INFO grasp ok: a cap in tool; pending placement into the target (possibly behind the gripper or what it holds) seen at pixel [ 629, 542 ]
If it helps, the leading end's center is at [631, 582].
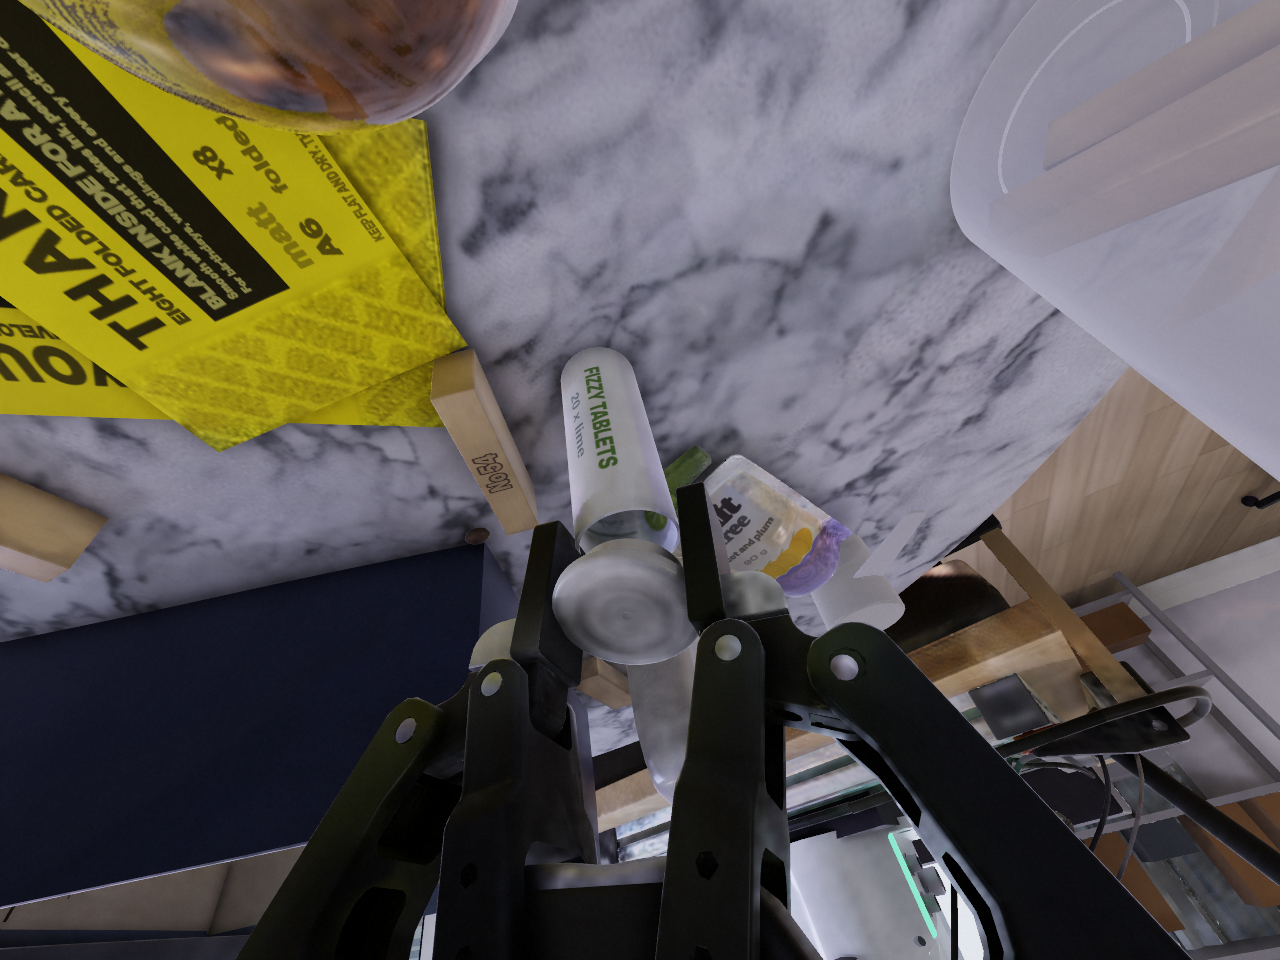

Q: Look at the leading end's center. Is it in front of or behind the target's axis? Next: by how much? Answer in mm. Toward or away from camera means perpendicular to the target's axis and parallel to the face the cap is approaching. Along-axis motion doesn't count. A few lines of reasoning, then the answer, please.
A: Leading end at [631, 582], target at [629, 542]
Gap along the axis ≈ 16.4 mm
Pushed straight in, it lands at [622, 530]
Its miss has a component of 13.0 px toward the viewer
Scale that way ≈ 2.22 px/mm
Offset = 13.0 / 2.22 = 5.9 mm
So: 5.9 mm in front
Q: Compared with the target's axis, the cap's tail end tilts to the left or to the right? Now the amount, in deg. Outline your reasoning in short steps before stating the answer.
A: Leading end at [631, 582]
10 mm back along its center line: [627, 612]
If it were straight, that would be at [638, 619]
The difference has a component of 9.8 px to the left
At about 4.34 px/mm, that's 9.8 / 4.34 = 2.3 mm
Its tail end leans asin(2.3 / 10) = 13° that way, so its leading end points to the right
So: 13 deg left
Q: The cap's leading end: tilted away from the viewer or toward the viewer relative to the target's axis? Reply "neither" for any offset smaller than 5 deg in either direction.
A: Away
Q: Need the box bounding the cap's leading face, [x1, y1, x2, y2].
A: [577, 538, 687, 621]
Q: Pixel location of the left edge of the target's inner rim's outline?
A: [579, 552]
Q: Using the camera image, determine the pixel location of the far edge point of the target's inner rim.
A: [634, 570]
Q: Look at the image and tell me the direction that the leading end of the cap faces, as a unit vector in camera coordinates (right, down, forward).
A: [0.09, -0.51, 0.85]
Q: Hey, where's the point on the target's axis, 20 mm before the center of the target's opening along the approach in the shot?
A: [641, 606]
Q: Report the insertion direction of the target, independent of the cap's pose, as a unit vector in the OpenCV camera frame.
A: [-0.17, -0.70, 0.69]
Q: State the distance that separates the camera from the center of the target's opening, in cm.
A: 13.5 cm
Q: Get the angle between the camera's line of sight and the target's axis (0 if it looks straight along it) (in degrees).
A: 53
